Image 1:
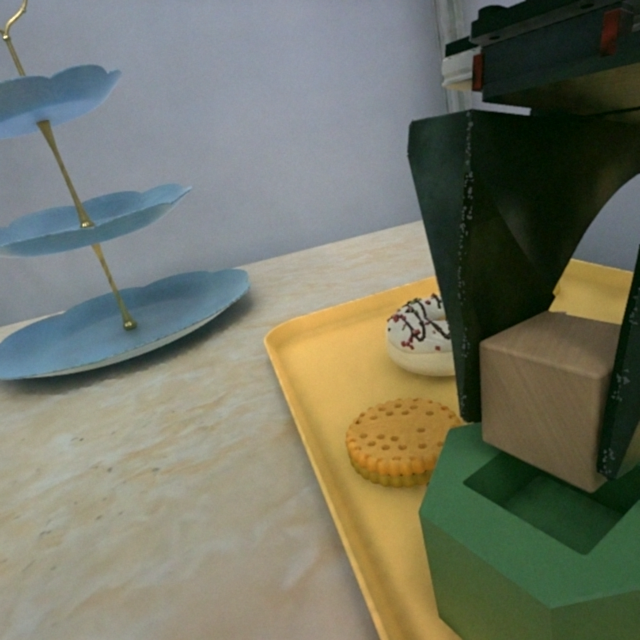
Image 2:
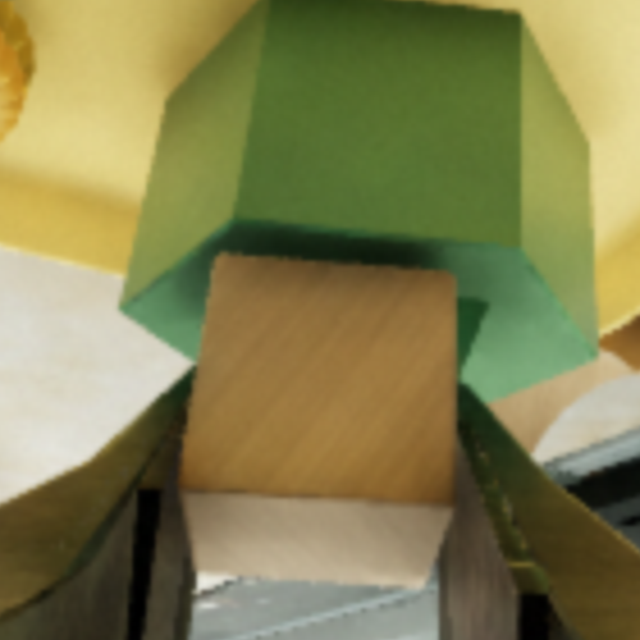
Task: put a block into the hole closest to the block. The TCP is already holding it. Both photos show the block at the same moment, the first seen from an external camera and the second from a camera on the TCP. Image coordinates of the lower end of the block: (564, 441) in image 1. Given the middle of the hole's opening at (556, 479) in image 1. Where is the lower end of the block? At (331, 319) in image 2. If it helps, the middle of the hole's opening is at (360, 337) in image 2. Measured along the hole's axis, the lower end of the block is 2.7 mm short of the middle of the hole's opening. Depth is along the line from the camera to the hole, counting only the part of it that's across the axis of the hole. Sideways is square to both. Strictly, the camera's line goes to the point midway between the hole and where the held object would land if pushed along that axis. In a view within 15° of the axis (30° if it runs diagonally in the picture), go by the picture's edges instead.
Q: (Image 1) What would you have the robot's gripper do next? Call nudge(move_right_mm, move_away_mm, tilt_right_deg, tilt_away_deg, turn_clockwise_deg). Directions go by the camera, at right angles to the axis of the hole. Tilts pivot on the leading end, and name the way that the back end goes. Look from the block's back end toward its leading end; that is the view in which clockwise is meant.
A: nudge(-2.5, -11.8, -4, -3, 1)
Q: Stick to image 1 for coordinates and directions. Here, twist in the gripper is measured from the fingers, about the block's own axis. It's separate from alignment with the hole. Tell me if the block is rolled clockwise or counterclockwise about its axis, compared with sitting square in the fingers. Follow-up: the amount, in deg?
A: Clockwise, 1°
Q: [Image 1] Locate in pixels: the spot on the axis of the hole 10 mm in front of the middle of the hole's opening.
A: (553, 445)
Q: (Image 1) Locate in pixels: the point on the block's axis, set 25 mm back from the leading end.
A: (567, 354)
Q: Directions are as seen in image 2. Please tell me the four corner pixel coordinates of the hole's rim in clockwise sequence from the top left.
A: (245, 275), (490, 300), (455, 389), (250, 368)
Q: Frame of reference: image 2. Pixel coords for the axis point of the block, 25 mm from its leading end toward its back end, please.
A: (316, 505)
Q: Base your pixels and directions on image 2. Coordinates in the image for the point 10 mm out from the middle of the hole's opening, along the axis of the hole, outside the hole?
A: (354, 404)
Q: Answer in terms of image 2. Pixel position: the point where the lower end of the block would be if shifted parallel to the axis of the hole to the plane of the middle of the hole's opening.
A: (333, 300)
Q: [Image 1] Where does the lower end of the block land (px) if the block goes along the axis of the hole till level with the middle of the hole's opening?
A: (565, 449)
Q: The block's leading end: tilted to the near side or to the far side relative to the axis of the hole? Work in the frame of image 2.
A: Far side
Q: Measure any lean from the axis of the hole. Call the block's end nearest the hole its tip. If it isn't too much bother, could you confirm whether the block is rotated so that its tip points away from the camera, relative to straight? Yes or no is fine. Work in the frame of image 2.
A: Yes
